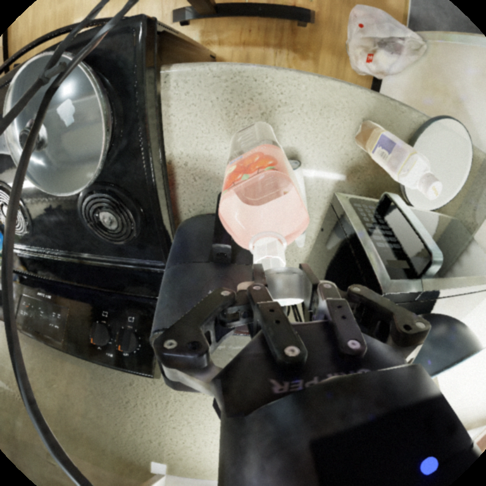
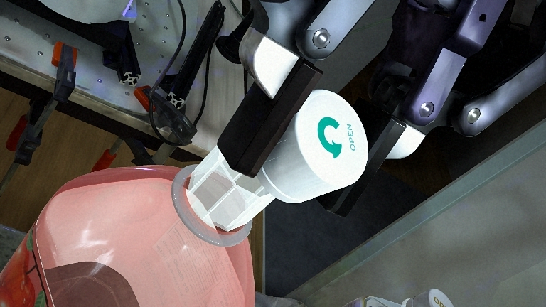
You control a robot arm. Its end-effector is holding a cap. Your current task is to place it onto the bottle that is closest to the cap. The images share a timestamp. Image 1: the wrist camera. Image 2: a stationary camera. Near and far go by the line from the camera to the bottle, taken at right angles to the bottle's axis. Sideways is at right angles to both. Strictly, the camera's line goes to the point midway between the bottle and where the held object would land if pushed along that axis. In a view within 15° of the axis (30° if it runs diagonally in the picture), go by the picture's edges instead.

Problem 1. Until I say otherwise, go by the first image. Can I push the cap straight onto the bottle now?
Not yet. Swing the cap's back end 2.6° right and 20.4° towards the camera, pivoting on its leading end. Move the cap 9 mm left and 1 mm away from the camera. Then slide it straight on.
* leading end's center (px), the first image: [282, 273]
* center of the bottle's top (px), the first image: [269, 266]
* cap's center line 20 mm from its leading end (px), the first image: [283, 298]
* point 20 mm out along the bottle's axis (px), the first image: [271, 287]
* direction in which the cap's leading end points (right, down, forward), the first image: [0.00, -0.90, 0.43]
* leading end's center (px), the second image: [286, 156]
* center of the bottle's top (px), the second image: [250, 166]
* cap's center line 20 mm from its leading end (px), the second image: [328, 138]
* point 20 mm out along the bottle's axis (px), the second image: [288, 130]
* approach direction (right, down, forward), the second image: [-0.60, 0.57, 0.55]
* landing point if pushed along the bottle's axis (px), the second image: [271, 170]
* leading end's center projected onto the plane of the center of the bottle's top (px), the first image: [280, 264]
